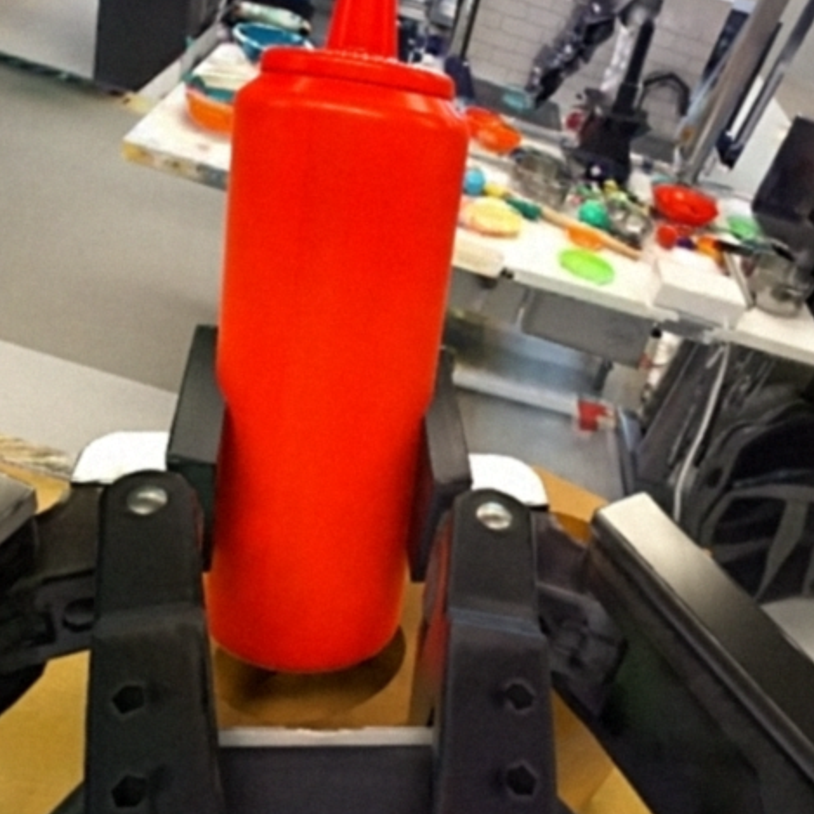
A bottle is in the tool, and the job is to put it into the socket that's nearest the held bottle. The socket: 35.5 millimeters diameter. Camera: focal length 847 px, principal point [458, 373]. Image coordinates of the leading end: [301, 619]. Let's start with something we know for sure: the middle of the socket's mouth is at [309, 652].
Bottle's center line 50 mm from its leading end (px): [330, 341]
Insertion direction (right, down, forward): [0.03, 0.94, 0.34]
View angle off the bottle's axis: 58°
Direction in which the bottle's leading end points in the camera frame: [-0.14, 0.96, 0.26]
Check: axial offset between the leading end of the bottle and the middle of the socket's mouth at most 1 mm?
No
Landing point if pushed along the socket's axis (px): [307, 672]
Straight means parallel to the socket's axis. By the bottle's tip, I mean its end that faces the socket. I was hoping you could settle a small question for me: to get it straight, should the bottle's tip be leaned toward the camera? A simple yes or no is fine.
No
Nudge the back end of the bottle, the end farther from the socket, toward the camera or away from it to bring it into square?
Toward the camera
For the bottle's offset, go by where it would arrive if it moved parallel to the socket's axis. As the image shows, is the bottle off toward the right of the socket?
No
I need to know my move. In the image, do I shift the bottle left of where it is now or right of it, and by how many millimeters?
Right of it, 0.9 mm
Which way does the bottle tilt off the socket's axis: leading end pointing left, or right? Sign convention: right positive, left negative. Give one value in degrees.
-11
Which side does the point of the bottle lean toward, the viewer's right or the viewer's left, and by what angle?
The viewer's left, 11°
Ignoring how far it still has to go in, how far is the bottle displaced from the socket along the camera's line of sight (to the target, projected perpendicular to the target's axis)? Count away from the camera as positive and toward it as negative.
-5.6 mm
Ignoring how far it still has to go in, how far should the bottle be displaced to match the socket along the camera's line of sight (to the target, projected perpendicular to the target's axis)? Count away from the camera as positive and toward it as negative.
+5.6 mm
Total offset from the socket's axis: 5.7 mm
